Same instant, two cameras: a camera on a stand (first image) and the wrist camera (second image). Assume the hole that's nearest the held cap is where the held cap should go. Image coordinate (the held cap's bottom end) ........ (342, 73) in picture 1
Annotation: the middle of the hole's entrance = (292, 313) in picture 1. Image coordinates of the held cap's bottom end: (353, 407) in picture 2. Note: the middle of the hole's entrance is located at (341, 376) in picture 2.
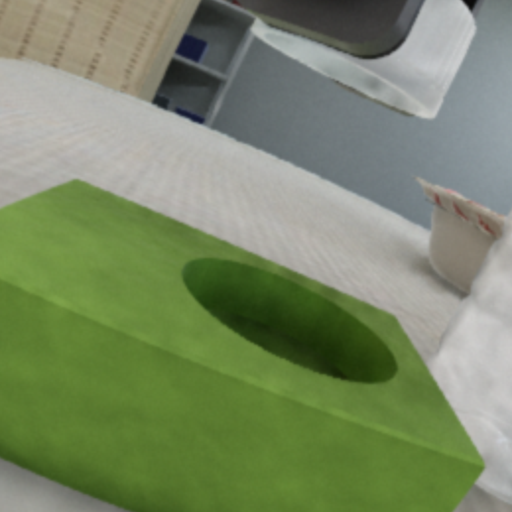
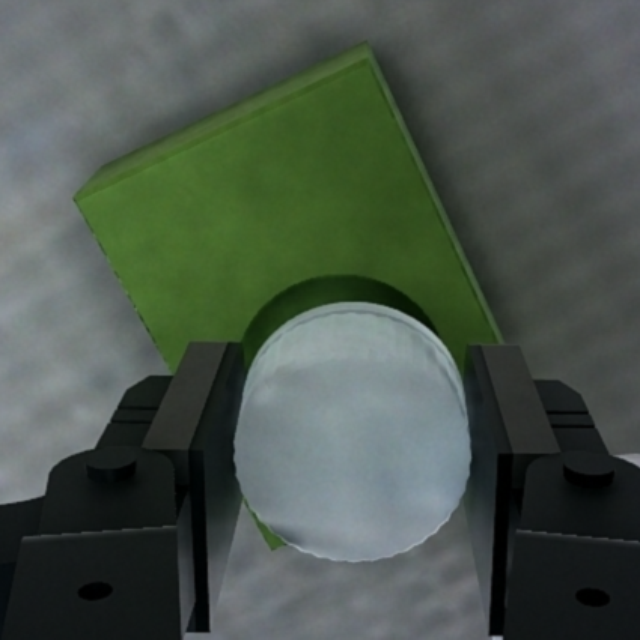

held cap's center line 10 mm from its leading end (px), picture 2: (351, 439)
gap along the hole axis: 36 mm
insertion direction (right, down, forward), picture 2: [0.00, -0.34, 0.94]
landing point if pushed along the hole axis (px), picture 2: (354, 318)
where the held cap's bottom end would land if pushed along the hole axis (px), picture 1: (242, 279)

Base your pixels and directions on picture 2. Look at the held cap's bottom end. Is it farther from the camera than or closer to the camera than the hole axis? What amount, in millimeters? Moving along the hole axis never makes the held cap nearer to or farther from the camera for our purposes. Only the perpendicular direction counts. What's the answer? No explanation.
11 mm closer

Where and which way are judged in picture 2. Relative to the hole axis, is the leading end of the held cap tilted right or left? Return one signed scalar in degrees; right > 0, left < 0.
+1
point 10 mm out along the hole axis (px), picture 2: (340, 400)
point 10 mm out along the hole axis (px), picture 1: (321, 256)
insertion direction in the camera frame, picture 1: [-0.44, 0.85, 0.29]
